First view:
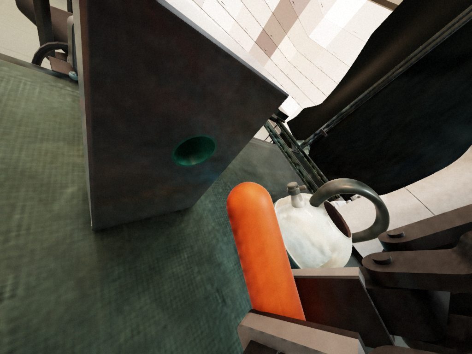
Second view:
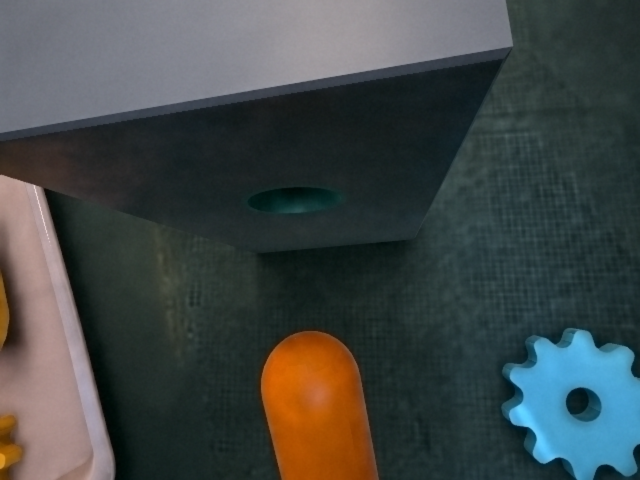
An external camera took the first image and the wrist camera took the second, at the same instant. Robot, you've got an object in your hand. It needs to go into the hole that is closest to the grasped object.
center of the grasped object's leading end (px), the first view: [243, 182]
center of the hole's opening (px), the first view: [195, 152]
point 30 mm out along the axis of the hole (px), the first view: [219, 201]
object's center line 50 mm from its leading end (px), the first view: [275, 303]
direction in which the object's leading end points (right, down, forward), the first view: [-0.26, -0.96, 0.07]
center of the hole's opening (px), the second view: [294, 201]
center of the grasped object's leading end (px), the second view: [301, 336]
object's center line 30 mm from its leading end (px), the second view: [329, 472]
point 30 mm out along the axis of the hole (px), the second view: [302, 330]
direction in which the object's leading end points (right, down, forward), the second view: [-0.18, -0.96, -0.20]
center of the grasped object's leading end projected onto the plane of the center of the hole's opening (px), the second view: [292, 180]
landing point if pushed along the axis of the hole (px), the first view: [214, 131]
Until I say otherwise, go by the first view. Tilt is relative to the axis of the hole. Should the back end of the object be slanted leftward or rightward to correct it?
It should be slanted rightward.
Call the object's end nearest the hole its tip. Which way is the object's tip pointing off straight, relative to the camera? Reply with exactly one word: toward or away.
toward
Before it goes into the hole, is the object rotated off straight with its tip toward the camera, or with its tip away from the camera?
It's rotated with its tip toward the camera.
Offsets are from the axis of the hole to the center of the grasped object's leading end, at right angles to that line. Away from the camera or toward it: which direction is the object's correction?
Away from the camera.
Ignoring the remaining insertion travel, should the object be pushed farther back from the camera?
Yes.
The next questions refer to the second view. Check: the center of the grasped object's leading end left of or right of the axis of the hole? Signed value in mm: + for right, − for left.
0
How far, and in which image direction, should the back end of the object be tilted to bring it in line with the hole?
8° to the left
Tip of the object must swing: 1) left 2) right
2
